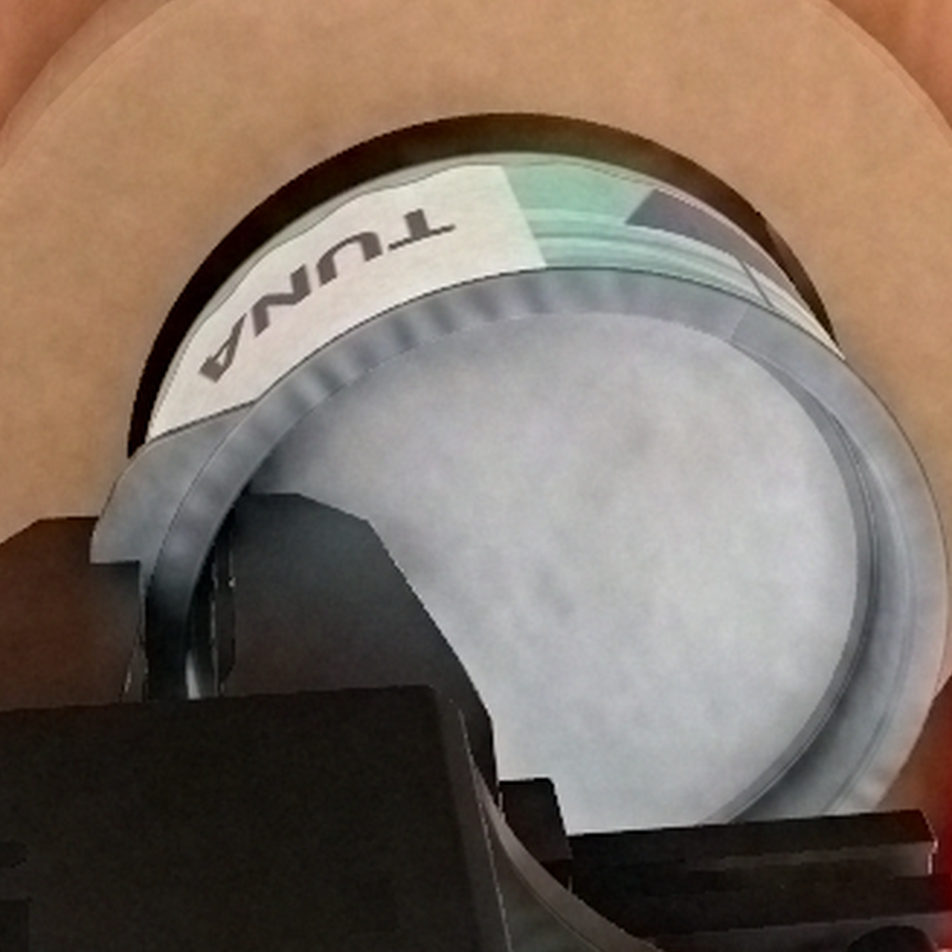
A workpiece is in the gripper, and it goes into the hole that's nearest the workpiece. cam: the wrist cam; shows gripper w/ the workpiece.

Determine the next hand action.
Swing the workpiece's back end 3° closer to the camera, pivoting on its leading end. Then guide it straight in.
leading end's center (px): [497, 481]
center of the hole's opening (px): [497, 471]
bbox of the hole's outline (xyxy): [127, 114, 849, 793]
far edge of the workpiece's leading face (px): [605, 752]
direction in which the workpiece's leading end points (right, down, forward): [-0.19, -0.40, 0.90]
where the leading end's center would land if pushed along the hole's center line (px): [493, 471]
